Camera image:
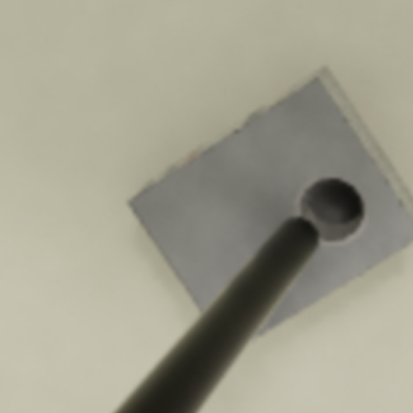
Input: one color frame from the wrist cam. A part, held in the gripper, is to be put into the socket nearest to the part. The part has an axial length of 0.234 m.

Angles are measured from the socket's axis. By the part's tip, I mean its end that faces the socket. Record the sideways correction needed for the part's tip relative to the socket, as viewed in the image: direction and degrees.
Left, 7°

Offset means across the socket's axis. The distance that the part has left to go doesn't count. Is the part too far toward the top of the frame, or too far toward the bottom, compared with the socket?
Too far toward the bottom

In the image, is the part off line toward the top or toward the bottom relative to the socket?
Toward the bottom

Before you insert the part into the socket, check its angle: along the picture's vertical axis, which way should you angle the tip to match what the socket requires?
Down

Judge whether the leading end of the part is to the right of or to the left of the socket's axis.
left

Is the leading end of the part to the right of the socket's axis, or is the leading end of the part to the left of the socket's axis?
left

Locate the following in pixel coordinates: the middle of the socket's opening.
[331, 210]

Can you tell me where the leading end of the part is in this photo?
[297, 238]

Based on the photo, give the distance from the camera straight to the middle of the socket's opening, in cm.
26.0 cm

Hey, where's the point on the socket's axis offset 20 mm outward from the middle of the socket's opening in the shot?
[325, 232]

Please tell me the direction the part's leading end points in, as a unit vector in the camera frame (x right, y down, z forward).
[0.27, -0.17, 0.95]

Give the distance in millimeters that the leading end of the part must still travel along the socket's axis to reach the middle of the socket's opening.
Can't tell exactly from nearly end-on: about 0 to 19 mm. A side view would settle it.

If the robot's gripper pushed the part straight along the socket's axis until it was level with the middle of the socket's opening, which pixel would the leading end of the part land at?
[302, 225]
